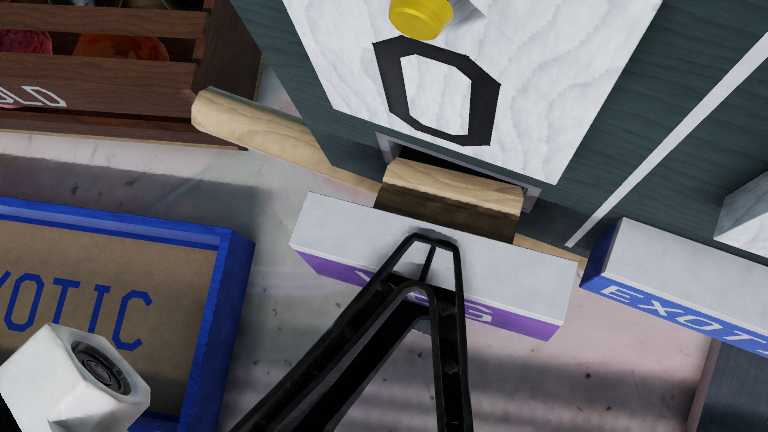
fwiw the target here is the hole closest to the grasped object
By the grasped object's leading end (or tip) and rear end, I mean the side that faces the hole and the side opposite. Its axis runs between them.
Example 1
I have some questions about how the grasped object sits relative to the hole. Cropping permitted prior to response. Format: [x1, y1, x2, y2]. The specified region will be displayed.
[370, 90, 610, 330]
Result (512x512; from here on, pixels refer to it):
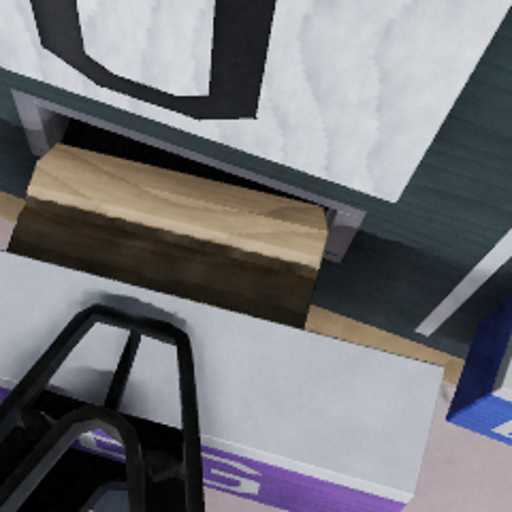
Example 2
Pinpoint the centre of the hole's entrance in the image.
(183, 179)
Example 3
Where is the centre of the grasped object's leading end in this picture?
(188, 194)
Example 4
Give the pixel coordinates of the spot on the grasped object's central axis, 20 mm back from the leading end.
(148, 326)
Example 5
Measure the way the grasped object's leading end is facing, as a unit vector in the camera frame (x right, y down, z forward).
[0.31, -0.91, 0.28]
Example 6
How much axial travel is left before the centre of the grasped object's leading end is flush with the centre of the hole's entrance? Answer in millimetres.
3 mm
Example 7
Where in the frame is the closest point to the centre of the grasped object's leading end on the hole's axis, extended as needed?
(176, 196)
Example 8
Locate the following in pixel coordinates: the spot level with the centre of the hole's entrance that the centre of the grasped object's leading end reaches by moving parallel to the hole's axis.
(194, 177)
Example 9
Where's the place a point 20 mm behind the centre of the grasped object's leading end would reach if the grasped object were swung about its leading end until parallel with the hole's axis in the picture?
(136, 325)
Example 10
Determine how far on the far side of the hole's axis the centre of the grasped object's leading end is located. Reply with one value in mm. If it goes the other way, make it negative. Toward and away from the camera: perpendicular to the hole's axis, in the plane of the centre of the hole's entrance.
-3
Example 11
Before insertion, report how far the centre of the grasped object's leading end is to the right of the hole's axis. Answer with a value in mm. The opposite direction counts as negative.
+1
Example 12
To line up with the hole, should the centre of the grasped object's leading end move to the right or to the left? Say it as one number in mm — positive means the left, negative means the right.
+1
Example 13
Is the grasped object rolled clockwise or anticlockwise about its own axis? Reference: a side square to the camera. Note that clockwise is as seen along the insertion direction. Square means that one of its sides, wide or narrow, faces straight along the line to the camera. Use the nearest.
Anticlockwise
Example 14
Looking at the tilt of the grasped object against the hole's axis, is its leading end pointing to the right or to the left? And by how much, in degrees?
4° left
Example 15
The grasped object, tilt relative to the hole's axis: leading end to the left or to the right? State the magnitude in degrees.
4° left
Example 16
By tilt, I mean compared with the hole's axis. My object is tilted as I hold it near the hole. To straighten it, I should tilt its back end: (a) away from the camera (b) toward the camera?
a
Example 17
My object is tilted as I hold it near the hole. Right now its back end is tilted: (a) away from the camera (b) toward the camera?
b
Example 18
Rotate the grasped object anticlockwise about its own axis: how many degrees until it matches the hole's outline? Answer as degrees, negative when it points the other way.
-3
